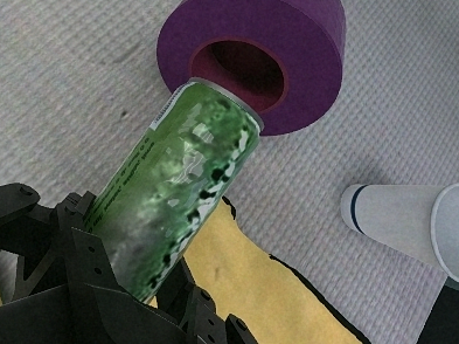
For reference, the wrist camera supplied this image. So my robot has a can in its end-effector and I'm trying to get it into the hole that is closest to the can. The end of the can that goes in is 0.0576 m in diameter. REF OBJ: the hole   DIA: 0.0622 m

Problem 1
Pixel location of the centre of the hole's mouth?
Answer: (233, 81)
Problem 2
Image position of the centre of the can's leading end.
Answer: (224, 104)
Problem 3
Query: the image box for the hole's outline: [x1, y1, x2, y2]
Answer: [191, 40, 284, 113]
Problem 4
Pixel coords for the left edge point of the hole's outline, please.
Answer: (191, 64)
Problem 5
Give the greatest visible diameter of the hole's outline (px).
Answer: 95 px
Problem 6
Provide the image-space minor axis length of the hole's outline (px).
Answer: 70 px
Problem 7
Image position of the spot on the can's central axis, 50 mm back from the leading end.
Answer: (175, 173)
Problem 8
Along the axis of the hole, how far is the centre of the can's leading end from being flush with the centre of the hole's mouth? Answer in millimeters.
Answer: 26.0 mm
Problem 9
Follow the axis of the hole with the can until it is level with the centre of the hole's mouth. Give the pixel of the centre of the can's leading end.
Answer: (237, 76)
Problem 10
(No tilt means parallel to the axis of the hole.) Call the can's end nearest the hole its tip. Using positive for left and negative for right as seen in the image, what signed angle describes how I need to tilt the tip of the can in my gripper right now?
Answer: 11°
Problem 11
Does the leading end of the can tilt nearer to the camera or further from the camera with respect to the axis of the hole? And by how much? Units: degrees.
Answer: Nearer, 25°
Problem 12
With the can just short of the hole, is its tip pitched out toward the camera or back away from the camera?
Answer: Out toward the camera
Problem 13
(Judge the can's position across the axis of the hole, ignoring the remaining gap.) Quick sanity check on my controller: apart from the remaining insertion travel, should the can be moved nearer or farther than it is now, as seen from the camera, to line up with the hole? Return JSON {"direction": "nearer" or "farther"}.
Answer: {"direction": "farther"}
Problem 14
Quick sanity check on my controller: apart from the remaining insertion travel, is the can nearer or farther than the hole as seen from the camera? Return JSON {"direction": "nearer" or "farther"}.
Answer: {"direction": "nearer"}
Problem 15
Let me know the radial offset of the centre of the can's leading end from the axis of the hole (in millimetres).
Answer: 5.2 mm
